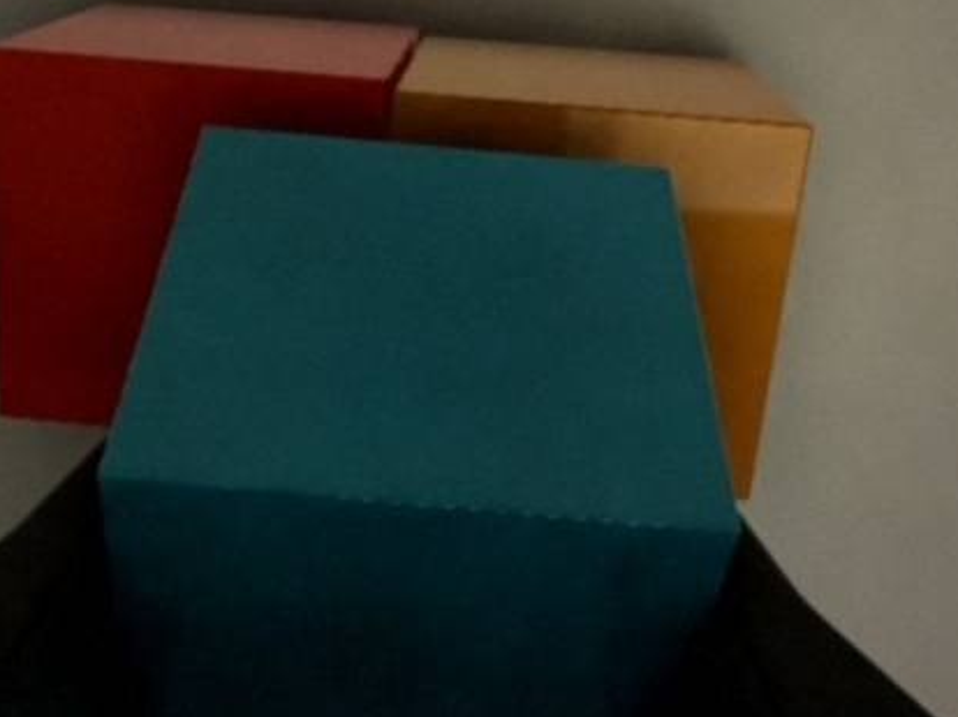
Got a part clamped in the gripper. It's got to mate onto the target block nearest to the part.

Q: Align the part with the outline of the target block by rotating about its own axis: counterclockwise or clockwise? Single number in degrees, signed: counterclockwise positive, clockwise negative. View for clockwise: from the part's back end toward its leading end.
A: 2

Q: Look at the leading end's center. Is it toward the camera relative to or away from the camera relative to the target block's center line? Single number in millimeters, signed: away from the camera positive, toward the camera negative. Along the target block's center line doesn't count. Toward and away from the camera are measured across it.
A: -0.3

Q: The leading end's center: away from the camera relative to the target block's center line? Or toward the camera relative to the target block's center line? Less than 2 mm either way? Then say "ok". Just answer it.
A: ok

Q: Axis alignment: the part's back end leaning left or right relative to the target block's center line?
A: Right

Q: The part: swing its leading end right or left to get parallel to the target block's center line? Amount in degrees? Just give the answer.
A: 3° right

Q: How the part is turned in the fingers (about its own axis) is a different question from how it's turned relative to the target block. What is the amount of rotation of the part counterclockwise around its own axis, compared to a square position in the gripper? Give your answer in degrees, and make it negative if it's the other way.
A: -2

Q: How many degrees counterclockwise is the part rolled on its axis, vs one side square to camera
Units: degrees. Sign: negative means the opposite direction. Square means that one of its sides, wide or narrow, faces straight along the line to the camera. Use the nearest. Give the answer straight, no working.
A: -2

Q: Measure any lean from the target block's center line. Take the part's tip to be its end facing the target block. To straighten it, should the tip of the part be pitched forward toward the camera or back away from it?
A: The tip should be pitched back away from the camera.

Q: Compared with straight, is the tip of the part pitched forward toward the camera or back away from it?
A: The tip is pitched forward toward the camera.

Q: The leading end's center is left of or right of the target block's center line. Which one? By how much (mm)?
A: 15.5 mm left
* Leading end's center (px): (417, 321)
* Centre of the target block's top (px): (578, 304)
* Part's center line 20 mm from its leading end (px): (408, 479)
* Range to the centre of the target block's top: 13.1 cm
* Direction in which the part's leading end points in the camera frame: [0.05, -0.64, 0.77]
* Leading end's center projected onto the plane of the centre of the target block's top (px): (424, 293)
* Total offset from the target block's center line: 15.5 mm
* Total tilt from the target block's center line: 21°
